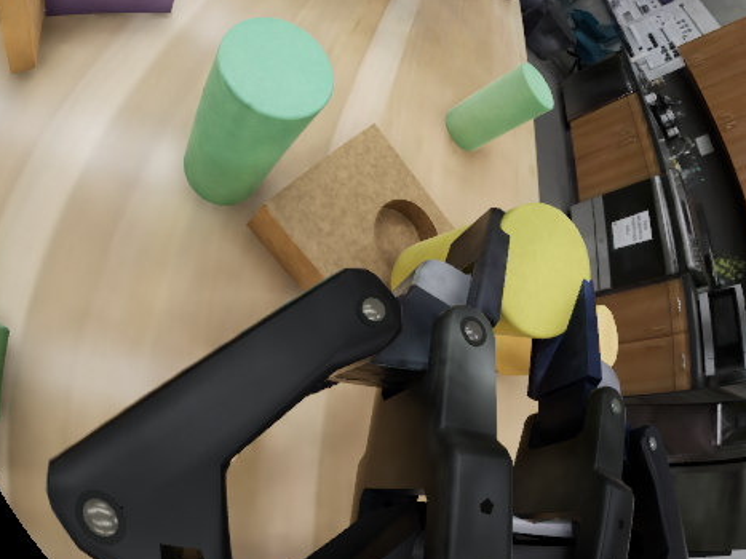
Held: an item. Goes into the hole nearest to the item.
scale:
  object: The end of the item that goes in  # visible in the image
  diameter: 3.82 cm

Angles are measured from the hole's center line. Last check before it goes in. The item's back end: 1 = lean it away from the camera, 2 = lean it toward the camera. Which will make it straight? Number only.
1

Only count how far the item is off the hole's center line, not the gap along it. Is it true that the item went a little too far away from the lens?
No

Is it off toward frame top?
No

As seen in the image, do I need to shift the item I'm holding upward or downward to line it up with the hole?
upward

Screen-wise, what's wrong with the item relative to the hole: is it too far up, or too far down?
It's too far down on the screen.

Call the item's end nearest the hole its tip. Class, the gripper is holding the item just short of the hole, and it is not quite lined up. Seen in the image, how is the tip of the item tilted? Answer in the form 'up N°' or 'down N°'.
up 2°

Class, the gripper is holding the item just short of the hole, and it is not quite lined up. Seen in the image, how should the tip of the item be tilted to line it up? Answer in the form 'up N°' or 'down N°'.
down 2°
